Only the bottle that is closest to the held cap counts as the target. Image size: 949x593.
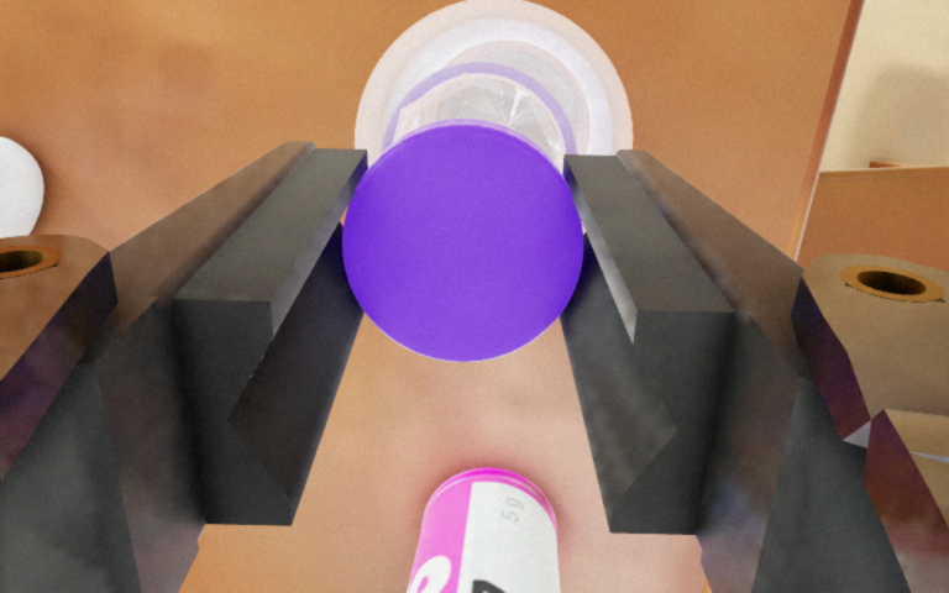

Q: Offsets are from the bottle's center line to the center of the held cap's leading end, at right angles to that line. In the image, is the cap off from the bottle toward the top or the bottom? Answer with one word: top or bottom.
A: bottom

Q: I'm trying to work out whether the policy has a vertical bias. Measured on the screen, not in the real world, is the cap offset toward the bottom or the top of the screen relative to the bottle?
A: Bottom

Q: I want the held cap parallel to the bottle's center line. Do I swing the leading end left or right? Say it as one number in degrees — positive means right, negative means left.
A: +4

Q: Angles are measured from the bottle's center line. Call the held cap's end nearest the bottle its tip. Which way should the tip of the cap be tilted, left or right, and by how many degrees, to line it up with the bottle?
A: Right, 4 degrees
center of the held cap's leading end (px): [464, 234]
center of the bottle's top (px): [474, 169]
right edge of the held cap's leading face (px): [577, 234]
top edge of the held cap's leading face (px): [463, 118]
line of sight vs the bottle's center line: 6°

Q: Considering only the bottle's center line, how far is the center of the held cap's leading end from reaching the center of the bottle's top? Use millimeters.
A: Unclear from nearly end-on: probably 0 to 7 mm. A look from the side would settle it.
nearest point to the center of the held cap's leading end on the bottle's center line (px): [473, 172]
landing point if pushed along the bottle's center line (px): [466, 229]
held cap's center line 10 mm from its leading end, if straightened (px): [458, 247]
